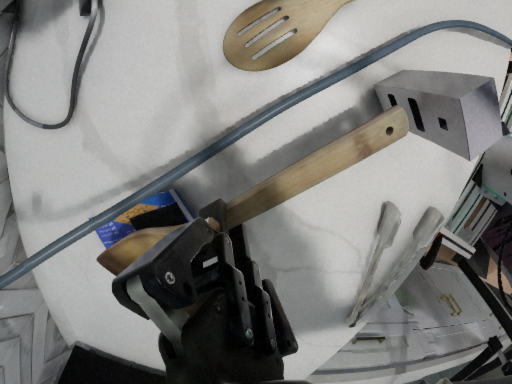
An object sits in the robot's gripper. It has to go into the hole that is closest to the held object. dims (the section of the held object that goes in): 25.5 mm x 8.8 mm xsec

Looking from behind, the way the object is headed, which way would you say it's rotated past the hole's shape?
Clockwise.

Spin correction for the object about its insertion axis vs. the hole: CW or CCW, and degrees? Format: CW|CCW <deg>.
CCW 12.6

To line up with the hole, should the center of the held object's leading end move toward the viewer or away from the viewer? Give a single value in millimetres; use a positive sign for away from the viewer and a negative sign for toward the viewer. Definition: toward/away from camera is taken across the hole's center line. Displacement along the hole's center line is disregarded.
2.8

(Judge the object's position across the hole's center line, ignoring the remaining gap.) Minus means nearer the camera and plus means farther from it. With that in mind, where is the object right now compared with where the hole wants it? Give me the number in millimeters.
-2.8 mm
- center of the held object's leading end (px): (405, 117)
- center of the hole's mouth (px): (416, 114)
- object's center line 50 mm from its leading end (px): (352, 147)
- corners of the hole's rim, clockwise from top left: (406, 97), (415, 99), (425, 132), (417, 129)
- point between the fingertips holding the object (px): (223, 217)
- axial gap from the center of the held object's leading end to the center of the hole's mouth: 11.5 mm
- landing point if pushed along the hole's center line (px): (416, 111)
